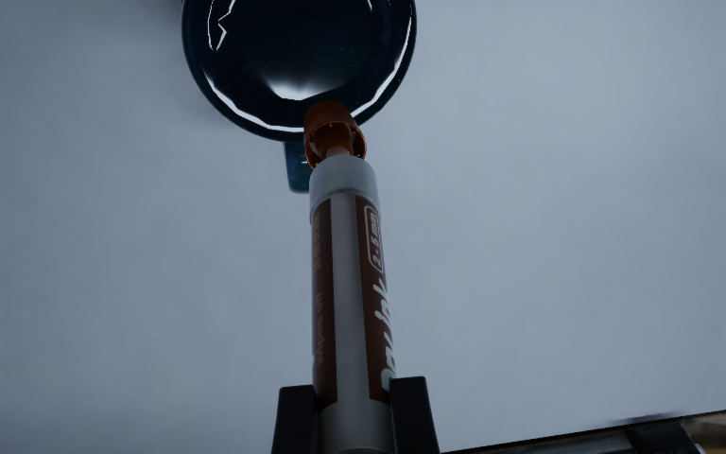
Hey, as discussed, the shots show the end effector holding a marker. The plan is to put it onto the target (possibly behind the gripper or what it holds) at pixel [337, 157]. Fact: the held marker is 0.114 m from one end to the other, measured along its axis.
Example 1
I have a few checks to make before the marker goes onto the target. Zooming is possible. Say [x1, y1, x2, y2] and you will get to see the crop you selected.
[250, 80, 420, 250]
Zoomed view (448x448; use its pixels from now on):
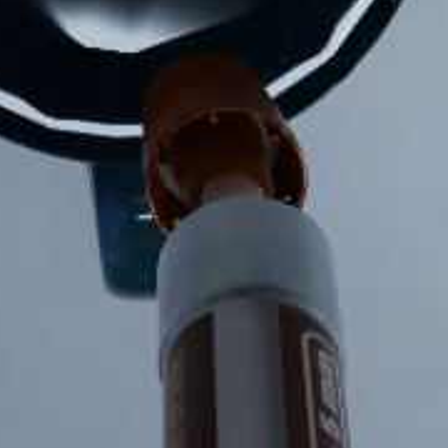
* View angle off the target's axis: 23°
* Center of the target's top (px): (232, 203)
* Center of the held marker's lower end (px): (246, 269)
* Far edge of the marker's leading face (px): (267, 338)
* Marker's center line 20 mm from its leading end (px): (253, 394)
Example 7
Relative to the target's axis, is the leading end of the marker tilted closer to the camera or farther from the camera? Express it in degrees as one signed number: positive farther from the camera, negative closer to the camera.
-10
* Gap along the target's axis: 17 mm
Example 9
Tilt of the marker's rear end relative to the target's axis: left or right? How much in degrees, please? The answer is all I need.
Left, 7°
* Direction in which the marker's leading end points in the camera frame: [-0.05, -0.62, 0.78]
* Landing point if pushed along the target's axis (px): (229, 204)
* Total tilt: 12°
